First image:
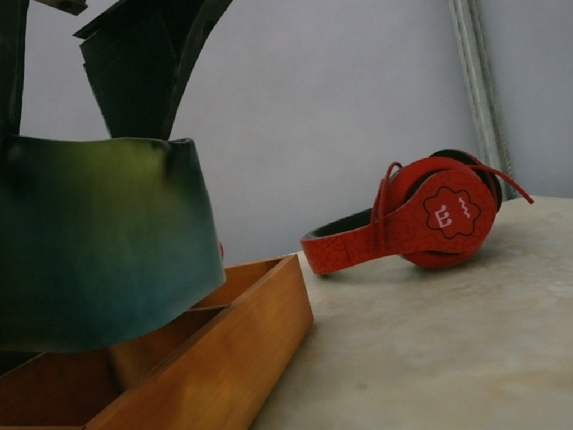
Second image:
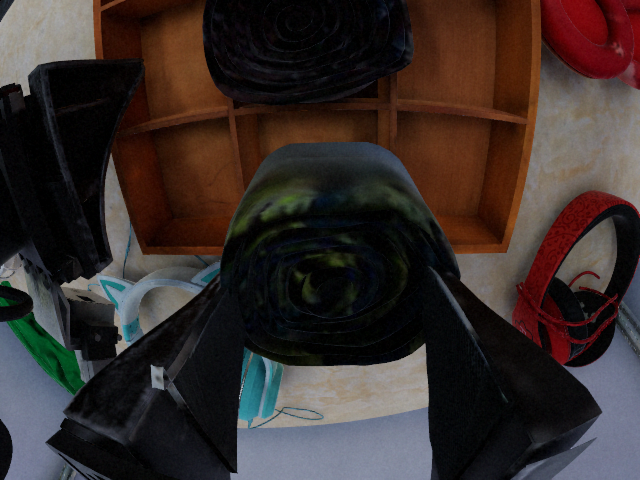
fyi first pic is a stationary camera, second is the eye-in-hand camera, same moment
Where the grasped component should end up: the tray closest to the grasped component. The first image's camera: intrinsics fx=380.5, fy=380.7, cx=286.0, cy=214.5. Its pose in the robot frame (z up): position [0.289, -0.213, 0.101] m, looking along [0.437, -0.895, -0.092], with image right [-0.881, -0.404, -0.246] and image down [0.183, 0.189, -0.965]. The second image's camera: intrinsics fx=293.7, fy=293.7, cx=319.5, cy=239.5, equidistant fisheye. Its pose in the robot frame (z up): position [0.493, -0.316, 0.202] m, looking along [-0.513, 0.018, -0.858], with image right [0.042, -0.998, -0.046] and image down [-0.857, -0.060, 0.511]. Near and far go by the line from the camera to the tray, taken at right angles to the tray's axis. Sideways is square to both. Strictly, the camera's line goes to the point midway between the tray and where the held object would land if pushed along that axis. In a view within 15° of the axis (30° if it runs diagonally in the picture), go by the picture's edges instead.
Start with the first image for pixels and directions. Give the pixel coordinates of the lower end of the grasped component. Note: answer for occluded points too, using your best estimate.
(120, 305)
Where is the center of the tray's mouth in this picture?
(92, 358)
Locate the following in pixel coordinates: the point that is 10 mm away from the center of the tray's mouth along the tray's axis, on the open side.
(85, 335)
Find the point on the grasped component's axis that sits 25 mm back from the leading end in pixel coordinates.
(107, 248)
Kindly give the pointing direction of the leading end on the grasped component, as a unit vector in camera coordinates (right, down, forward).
[0.17, 0.98, 0.11]
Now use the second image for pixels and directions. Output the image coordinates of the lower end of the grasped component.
(334, 216)
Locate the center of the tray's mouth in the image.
(314, 183)
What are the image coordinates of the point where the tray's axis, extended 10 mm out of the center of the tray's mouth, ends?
(313, 190)
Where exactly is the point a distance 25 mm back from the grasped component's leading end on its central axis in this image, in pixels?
(334, 245)
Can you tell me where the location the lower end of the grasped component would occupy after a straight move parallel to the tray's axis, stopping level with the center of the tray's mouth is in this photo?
(334, 202)
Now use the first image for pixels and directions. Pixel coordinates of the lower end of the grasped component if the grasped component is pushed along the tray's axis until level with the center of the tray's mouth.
(132, 344)
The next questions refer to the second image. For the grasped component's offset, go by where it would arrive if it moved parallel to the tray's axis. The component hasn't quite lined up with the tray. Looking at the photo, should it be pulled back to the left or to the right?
It should be pulled back to the left.
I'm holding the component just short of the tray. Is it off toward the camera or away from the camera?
It's off away from the camera.
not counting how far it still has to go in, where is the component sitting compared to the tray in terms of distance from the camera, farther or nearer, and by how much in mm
farther, 10.3 mm
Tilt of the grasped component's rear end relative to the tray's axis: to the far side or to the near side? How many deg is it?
4.7° to the far side
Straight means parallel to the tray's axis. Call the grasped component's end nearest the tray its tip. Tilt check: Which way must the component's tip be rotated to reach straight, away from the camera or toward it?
The tip must be rotated 4.7° away from the camera.
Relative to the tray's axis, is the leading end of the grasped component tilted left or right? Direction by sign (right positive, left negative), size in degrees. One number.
-1.3
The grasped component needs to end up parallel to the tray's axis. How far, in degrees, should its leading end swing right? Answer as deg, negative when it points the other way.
1.3
